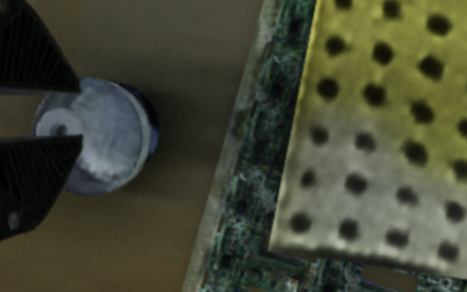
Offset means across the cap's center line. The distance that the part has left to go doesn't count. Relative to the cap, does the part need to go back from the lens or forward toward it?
Back from the lens, 8 mm.

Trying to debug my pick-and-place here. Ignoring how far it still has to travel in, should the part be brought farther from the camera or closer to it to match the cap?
Farther

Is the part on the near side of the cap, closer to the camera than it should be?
Yes

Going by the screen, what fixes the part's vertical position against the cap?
Bring it lower

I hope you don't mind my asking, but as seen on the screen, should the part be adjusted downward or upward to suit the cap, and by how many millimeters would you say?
Downward, 1 mm

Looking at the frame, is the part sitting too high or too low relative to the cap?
Too high
